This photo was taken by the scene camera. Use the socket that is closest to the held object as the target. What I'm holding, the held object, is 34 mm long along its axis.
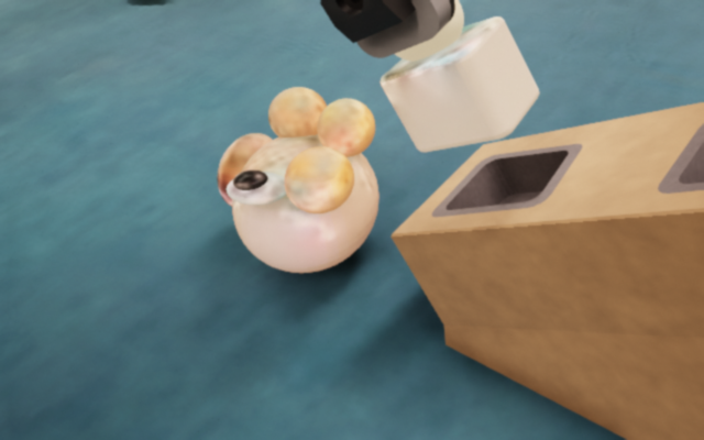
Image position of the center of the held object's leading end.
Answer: [483, 123]
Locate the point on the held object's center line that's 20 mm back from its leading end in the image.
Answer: [441, 44]
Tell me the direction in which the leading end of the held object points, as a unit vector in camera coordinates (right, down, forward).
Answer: [0.50, 0.80, 0.33]
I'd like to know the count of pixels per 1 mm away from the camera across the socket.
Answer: 1.4
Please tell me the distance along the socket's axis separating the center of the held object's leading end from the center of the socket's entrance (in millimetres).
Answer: 21.9 mm
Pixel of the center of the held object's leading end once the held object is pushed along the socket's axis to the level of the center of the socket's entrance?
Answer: [525, 203]
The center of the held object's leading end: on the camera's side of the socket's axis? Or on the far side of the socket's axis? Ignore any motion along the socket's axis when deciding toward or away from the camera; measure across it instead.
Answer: Camera's side
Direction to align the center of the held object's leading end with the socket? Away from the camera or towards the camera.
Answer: Away
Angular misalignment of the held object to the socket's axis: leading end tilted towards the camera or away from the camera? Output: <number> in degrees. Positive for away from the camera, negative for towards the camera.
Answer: 1.2
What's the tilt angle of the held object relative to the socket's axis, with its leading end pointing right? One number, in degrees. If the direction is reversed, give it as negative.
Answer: 0.0
